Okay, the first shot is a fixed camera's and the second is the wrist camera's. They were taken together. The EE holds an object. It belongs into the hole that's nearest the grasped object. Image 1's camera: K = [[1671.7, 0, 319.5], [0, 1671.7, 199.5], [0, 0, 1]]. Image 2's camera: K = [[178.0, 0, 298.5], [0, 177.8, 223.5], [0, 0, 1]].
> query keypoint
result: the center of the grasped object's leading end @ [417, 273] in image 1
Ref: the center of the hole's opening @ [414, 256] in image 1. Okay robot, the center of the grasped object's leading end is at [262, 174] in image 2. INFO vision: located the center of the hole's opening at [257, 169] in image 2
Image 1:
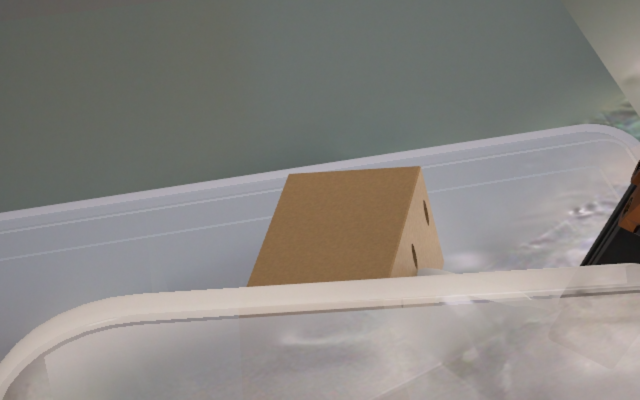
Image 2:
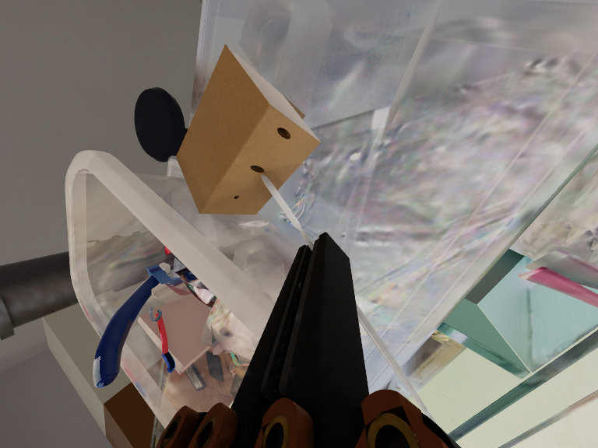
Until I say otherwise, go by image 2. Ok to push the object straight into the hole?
No. Tilt the object's back end 4° to the left and 17° toward the viewer, pivoting on its leading end. Move the object 5.2 mm toward the viewer. Then slide it straight in.
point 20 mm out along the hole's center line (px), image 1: [479, 253]
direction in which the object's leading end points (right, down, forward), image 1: [-0.95, -0.24, 0.21]
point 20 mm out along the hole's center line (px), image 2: [276, 200]
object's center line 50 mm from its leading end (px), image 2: [317, 253]
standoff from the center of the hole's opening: 0.4 mm
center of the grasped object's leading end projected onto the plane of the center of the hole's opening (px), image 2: [262, 174]
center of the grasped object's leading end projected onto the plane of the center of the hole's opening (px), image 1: [416, 273]
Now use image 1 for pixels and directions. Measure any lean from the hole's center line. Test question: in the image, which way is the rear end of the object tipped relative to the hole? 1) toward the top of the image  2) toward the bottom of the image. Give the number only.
2
